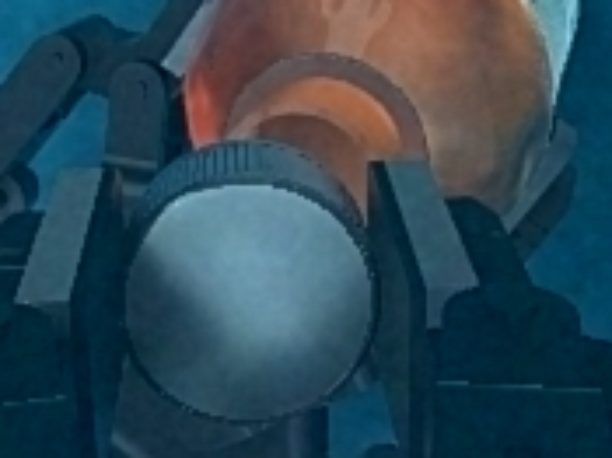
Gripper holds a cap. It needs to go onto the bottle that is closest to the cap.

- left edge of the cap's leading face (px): [123, 258]
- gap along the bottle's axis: 29 mm
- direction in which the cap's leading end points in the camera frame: [-0.06, -0.19, 0.98]
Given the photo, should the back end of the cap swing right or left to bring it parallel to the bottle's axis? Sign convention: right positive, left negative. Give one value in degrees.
-15
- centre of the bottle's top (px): [298, 188]
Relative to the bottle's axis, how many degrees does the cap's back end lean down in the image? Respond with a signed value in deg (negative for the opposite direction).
-3
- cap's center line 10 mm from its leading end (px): [247, 283]
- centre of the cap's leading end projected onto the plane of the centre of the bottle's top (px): [299, 188]
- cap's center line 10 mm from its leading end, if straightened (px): [224, 286]
